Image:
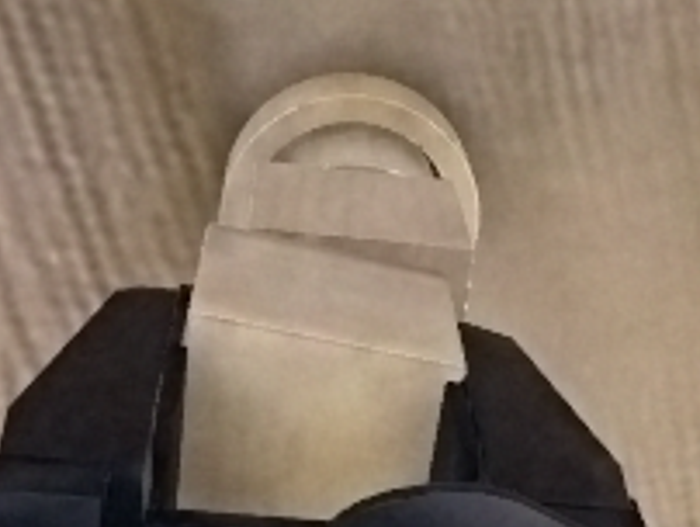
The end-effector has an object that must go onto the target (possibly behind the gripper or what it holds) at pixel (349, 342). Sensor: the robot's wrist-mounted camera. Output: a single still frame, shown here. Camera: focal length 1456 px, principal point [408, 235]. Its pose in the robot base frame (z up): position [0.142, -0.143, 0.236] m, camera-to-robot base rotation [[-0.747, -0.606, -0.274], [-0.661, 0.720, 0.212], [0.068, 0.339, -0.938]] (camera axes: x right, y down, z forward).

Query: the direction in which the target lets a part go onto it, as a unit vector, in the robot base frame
[0.00, 0.00, -1.00]

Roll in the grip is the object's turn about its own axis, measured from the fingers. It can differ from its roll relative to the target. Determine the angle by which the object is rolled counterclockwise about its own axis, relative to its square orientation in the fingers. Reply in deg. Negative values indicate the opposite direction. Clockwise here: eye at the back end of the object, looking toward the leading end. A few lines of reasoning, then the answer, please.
Across its leading end, its midline runs from [185, 326] to [419, 373]
Square in the fingers, that would run from [183, 339] to [421, 360]
So it's rolled about 7° clockwise
So: -7

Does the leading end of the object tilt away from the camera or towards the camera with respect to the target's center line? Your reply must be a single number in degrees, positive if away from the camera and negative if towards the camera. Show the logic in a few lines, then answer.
Leading end at [303, 349]
20 mm back along its center line: [301, 419]
If it were straight, that would be at [303, 420]
The difference has a component of 0.8 px towards the camera
At about 7.7 px/mm, that's 0.8 / 7.7 = 0.1 mm
Its back end leans asin(0.1 / 20) = 0° that way
So: 0

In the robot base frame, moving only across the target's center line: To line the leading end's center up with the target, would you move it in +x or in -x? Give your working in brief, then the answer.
Move right ≈ 6.0 mm, along [-0.74, -0.67, 0.00]
Move away from the camera ≈ 0.3 mm, along [-0.67, 0.74, 0.00]
x: 6.0 × -0.74 + 0.3 × -0.67 = -4.6 mm
So: -x

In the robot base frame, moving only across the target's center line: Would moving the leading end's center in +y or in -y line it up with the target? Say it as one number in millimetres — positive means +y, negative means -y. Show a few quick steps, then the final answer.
Move right ≈ 6.0 mm, along [-0.74, -0.67, 0.00]
Move away from the camera ≈ 0.3 mm, along [-0.67, 0.74, 0.00]
y: 6.0 × -0.67 + 0.3 × 0.74 = -3.8 mm
So: -3.8

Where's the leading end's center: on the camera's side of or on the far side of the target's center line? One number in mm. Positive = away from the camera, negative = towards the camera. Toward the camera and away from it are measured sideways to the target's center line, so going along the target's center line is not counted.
-0.3

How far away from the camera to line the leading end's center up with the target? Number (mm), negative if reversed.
0.3

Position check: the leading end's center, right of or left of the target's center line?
left

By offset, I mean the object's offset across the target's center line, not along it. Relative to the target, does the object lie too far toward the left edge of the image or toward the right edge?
It lies too far toward the left edge.

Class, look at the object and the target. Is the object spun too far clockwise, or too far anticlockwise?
clockwise

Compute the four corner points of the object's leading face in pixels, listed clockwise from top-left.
[208, 220], [447, 270], [392, 470], [164, 426]

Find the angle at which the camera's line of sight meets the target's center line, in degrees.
24 degrees

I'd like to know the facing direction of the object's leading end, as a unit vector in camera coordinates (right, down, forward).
[-0.06, -0.33, 0.94]

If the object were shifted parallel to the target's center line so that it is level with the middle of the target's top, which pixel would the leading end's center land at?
[303, 342]

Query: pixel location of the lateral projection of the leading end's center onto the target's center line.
[350, 349]
